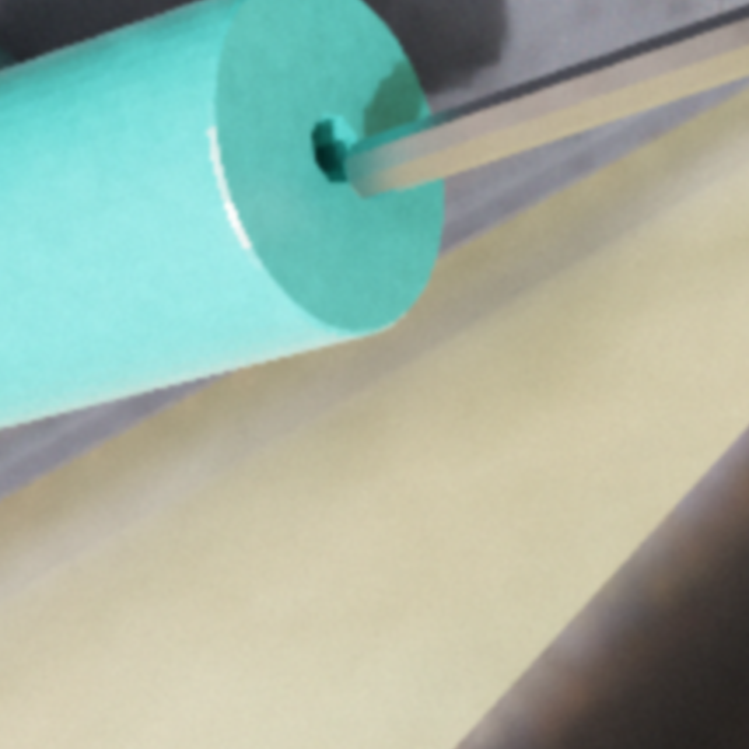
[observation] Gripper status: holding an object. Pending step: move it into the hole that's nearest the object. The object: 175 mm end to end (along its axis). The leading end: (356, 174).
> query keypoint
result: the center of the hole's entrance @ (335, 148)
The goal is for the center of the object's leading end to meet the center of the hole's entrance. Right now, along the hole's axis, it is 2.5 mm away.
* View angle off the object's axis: 57 degrees
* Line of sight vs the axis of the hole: 54 degrees
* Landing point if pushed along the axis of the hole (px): (333, 181)
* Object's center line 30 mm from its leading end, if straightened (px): (657, 85)
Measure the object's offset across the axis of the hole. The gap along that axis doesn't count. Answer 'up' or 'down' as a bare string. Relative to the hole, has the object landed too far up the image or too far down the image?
down
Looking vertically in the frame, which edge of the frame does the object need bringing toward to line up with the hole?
The top edge
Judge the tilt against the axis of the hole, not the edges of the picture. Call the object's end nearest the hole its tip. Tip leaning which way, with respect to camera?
Toward the camera.
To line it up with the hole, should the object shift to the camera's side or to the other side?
the other side
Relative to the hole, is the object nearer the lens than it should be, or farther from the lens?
Nearer
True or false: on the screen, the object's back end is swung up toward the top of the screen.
True
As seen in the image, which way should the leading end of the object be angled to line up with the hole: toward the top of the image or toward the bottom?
top
